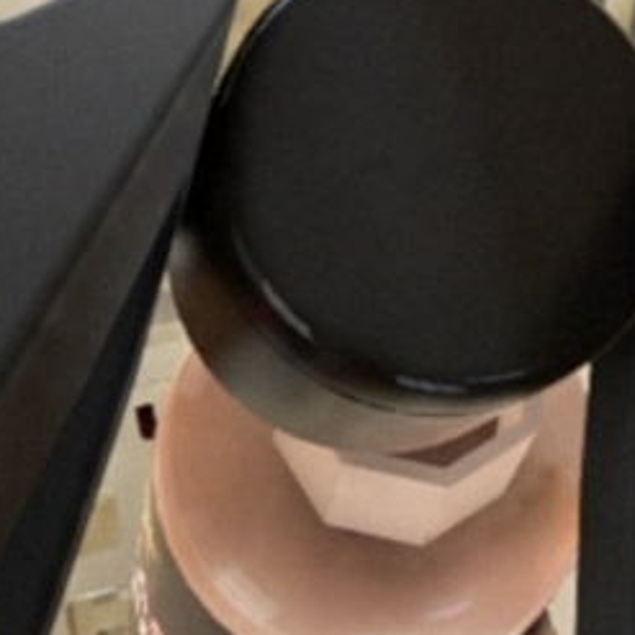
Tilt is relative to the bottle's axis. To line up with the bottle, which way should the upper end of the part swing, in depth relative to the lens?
Away from the lens
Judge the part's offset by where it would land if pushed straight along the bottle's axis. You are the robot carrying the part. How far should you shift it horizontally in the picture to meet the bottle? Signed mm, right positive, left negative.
+5.4 mm
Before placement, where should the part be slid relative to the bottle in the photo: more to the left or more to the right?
It should be slid more to the right.
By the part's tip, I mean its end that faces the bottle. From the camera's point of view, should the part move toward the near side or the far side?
Toward the far side.
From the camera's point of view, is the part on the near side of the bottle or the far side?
The near side.
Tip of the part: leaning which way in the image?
Left
